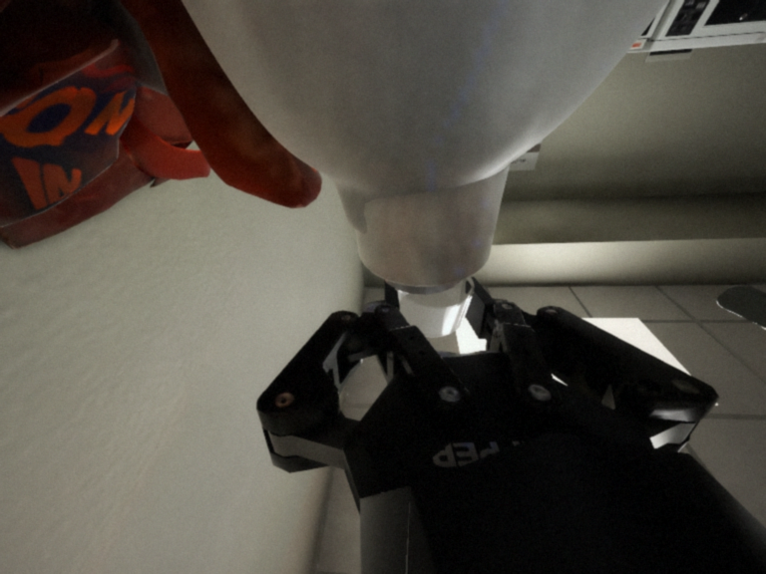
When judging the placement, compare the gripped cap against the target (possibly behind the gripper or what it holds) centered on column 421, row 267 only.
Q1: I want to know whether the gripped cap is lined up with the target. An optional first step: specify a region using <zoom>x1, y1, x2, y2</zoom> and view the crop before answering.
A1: <zoom>350, 180, 520, 350</zoom>
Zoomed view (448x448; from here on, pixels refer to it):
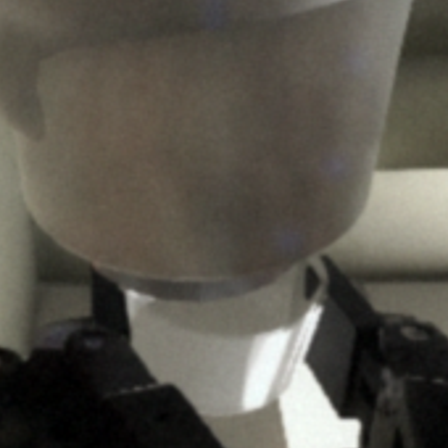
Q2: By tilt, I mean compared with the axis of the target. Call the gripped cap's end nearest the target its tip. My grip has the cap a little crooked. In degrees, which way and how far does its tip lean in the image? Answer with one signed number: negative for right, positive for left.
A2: -4°
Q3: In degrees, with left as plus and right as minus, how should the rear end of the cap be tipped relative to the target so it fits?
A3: -4°
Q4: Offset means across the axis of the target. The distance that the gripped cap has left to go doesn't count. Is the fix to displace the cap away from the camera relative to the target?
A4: No
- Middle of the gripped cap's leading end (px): (219, 264)
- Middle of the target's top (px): (189, 231)
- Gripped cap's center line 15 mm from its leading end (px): (212, 314)
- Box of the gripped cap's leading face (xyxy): [115, 204, 327, 338]
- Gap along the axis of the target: 21 mm
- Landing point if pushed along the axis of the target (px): (225, 183)
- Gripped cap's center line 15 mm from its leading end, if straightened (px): (216, 315)
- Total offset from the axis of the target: 18 mm
